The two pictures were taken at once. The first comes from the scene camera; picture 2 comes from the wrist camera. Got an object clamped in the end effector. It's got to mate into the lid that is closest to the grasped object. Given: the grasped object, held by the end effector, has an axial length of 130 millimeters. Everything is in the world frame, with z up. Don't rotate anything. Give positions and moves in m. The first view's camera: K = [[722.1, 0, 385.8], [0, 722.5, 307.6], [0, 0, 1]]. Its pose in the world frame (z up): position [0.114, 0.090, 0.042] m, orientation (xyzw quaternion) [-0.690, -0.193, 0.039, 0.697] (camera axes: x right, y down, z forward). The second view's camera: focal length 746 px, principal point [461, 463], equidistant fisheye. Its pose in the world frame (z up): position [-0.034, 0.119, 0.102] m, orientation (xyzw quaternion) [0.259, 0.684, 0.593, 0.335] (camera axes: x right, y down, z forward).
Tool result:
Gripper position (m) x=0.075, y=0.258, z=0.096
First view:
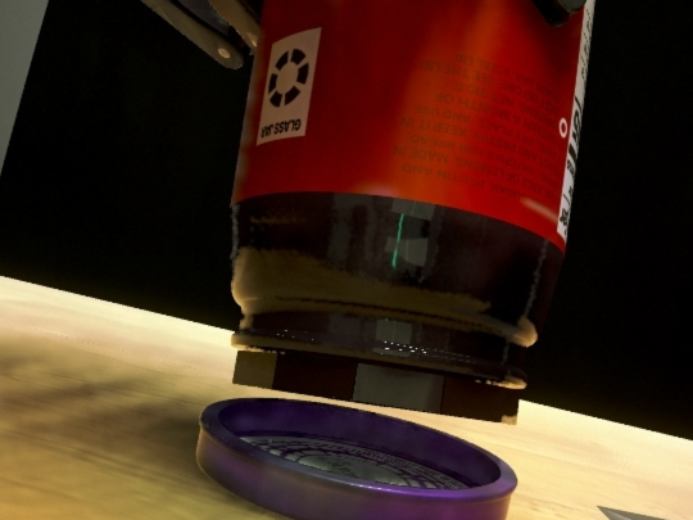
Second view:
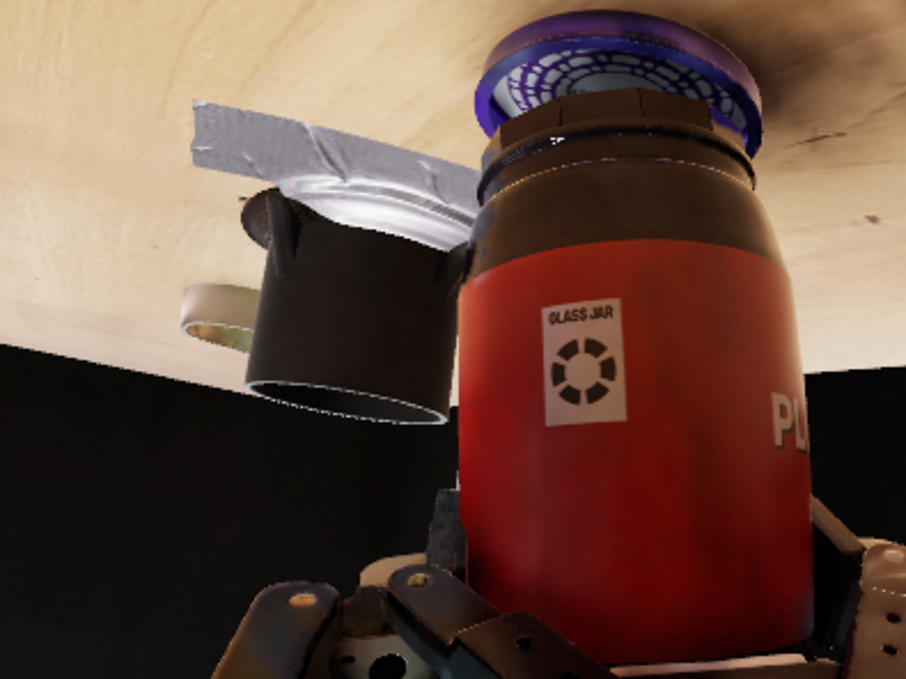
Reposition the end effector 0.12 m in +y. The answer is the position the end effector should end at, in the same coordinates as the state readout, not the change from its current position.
x=0.075, y=0.378, z=0.096
